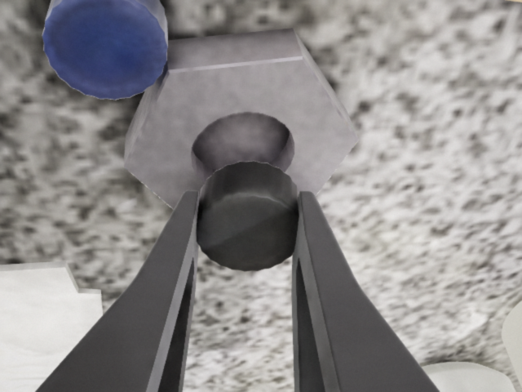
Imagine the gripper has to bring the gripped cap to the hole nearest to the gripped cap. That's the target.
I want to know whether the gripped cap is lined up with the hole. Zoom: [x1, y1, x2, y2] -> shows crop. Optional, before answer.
[150, 50, 360, 260]
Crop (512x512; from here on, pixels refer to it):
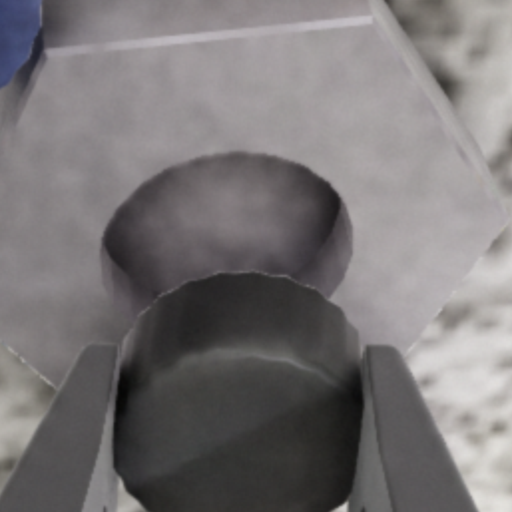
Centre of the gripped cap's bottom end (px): [242, 366]
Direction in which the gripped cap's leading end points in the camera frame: [0.00, -0.62, 0.78]
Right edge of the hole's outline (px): [354, 234]
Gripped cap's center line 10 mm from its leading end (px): [241, 432]
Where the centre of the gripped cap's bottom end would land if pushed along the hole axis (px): [229, 289]
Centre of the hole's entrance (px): [227, 256]
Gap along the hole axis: 11.9 mm

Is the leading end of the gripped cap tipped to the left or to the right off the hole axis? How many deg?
Right, 7°

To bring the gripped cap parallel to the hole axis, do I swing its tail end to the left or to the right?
Right

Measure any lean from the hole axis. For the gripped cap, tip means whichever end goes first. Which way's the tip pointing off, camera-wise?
Away from the camera.

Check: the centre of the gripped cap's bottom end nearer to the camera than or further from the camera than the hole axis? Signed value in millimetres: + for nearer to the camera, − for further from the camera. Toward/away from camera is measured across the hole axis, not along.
-4.7

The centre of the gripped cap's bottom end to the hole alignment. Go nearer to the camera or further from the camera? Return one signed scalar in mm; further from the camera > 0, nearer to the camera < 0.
-4.7
